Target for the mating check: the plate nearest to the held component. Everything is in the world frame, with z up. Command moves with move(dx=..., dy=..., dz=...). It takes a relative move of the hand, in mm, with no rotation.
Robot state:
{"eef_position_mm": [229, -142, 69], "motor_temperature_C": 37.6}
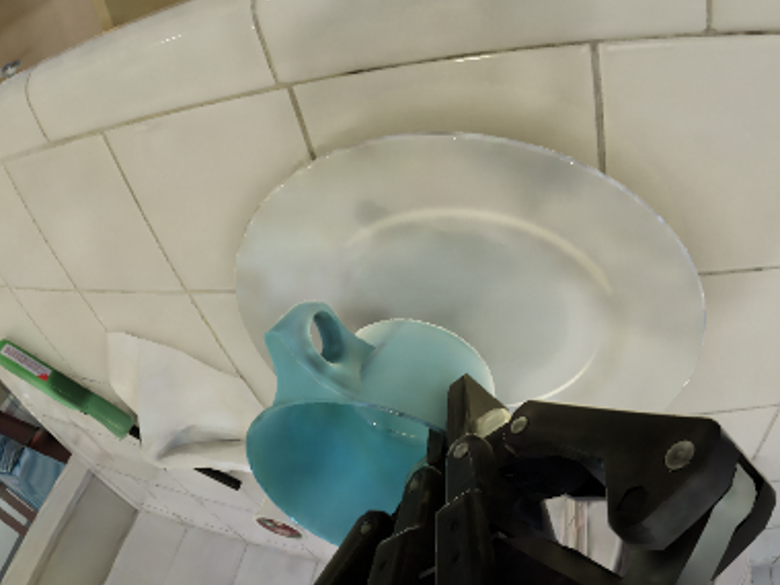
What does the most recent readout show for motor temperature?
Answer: 37.6 C

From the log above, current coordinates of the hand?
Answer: [229, -142, 69]

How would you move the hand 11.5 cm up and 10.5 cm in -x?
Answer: move(dx=-105, dy=0, dz=115)
